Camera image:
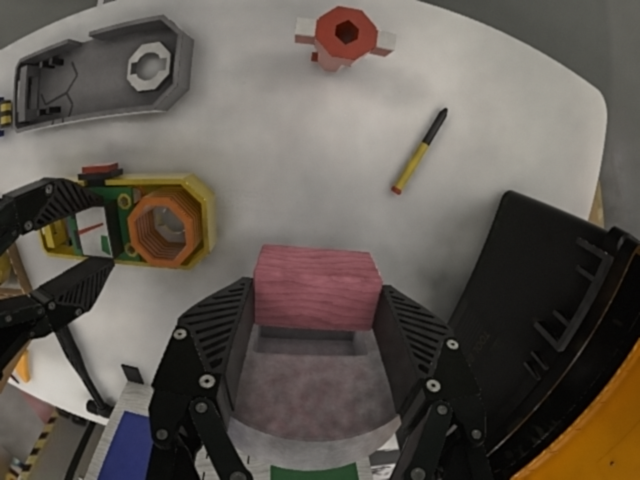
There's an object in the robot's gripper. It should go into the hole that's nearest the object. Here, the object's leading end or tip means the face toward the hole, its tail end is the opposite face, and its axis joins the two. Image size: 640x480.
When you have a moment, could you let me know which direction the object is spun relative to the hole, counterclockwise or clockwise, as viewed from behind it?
Clockwise
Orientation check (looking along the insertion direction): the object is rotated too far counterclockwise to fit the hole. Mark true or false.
False
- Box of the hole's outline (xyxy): [252, 313, 368, 355]
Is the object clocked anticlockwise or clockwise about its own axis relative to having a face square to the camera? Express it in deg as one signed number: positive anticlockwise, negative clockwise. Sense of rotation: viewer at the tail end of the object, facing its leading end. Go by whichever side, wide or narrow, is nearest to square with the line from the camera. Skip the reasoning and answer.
5.1
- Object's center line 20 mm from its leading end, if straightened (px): (316, 282)
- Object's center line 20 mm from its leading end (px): (315, 282)
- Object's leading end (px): (312, 311)
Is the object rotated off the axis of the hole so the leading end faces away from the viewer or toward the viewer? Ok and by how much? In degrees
0.4° away
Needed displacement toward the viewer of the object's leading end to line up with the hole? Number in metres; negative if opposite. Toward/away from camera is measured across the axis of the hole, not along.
0.0039
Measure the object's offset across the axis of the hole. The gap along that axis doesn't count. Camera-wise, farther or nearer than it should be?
Farther
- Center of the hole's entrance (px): (310, 334)
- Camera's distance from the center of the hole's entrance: 17.5 cm
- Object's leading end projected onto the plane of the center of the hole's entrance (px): (310, 330)
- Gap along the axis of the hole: 0.0144 m
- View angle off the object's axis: 53.2°
